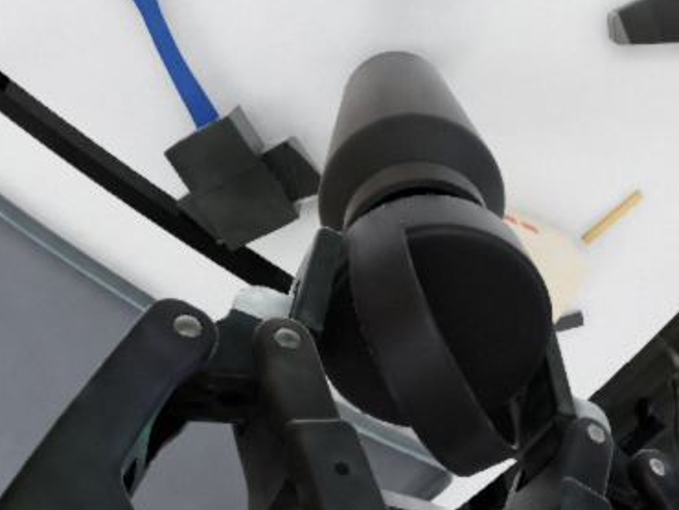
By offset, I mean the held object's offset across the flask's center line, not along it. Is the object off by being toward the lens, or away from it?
Toward the lens, 3 mm.
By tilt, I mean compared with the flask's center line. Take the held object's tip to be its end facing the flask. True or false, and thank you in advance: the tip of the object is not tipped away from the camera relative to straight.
False
